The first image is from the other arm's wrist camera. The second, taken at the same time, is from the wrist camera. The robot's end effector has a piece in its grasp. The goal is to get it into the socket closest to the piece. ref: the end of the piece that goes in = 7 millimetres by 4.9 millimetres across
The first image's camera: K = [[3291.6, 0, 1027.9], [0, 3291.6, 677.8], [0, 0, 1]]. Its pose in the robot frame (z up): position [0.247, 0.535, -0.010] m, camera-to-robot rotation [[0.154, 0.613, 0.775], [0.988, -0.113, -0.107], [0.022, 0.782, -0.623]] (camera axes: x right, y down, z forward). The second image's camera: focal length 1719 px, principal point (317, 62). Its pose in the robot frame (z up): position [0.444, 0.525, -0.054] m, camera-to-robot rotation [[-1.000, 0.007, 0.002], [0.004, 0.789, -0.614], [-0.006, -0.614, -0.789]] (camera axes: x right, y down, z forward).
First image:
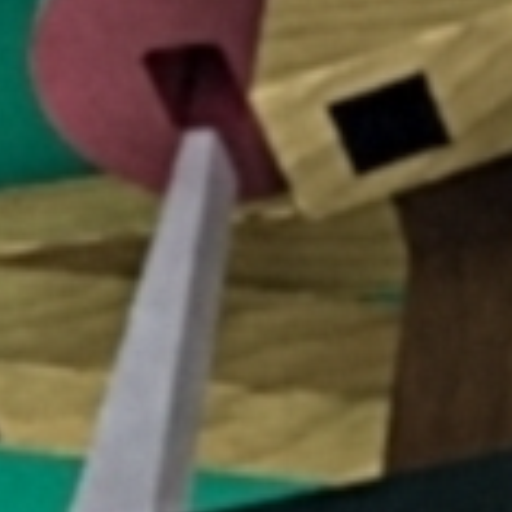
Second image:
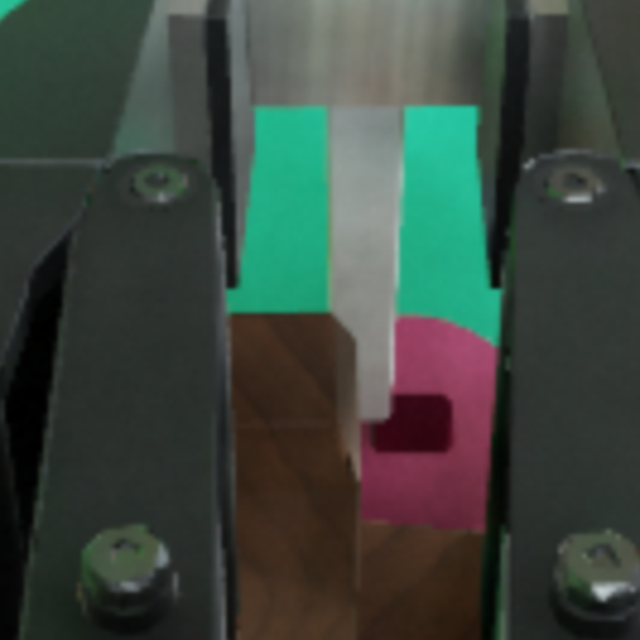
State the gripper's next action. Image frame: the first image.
Shift the piece 3 mm left and 6 mm closer to the camera. Then guide it straight in.
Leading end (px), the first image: (212, 154)
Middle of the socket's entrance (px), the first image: (196, 87)
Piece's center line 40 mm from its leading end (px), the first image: (138, 482)
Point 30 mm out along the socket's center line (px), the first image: (149, 323)
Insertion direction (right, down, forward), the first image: [-0.02, -0.78, 0.62]
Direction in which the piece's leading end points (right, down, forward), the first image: [0.01, -0.79, 0.62]
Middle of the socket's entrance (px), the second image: (411, 423)
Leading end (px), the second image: (360, 411)
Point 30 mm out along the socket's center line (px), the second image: (422, 293)
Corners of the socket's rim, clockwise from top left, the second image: (368, 393), (451, 393), (455, 453), (370, 454)
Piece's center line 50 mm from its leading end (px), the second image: (363, 156)
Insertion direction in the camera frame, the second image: [0.01, 0.61, 0.79]
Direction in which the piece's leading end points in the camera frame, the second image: [0.01, 0.64, 0.77]
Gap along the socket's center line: 2 mm
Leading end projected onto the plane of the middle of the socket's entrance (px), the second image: (359, 420)
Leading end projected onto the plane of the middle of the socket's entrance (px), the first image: (216, 137)
